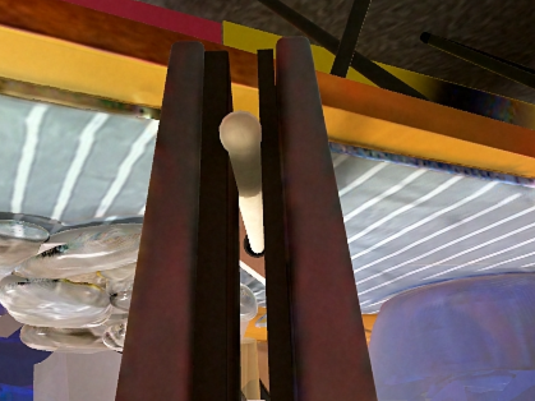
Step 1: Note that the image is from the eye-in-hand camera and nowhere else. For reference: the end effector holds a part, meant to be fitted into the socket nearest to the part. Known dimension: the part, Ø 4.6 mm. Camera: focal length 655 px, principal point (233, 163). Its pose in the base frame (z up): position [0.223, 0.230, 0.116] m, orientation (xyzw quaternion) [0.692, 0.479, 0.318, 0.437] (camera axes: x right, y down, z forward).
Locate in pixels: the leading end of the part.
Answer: (257, 246)
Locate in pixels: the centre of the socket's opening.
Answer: (257, 243)
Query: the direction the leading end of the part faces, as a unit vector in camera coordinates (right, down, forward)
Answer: [0.05, 0.20, 0.98]
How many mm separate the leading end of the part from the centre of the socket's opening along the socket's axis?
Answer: Unclear from nearly end-on: roughly 0 to 17 mm. A look from the side would help.
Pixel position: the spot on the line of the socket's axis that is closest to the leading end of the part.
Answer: (257, 242)
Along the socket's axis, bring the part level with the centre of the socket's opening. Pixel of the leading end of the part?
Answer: (257, 247)
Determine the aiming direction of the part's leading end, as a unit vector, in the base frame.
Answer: [0.93, -0.28, -0.22]
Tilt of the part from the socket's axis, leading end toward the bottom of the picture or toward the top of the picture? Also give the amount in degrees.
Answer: 1° up
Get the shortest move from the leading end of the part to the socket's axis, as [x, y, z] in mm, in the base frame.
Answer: [-0.3, 0.1, -1.5]
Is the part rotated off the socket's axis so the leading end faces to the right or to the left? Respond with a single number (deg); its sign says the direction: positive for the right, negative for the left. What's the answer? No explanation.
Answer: +1
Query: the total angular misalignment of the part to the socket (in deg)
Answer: 2
